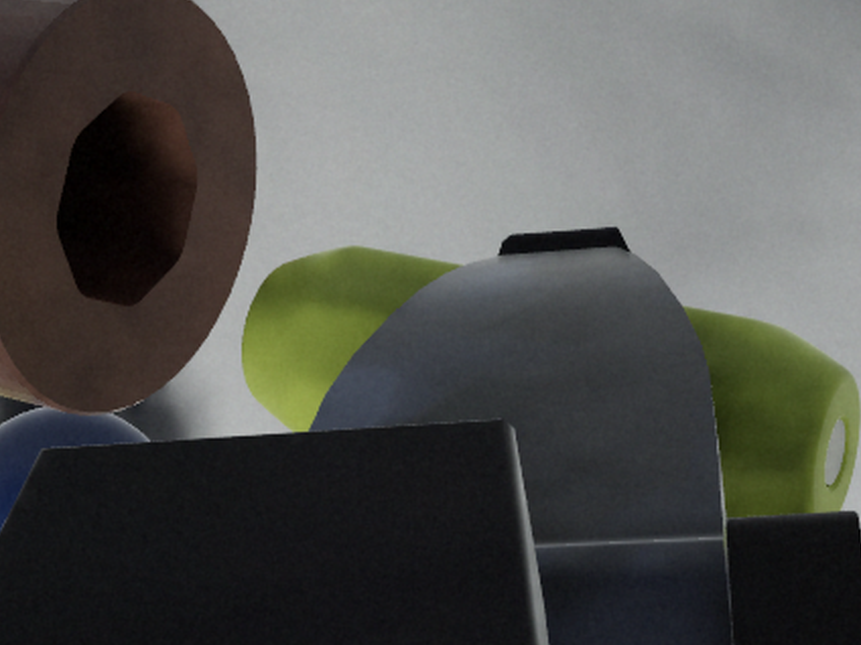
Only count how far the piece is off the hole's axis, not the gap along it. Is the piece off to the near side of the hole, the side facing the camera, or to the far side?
far
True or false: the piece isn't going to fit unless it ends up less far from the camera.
True
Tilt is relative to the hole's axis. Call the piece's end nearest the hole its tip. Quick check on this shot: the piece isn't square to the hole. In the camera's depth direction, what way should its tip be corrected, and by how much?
Away from the camera, 4°
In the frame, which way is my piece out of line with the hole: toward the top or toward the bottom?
bottom
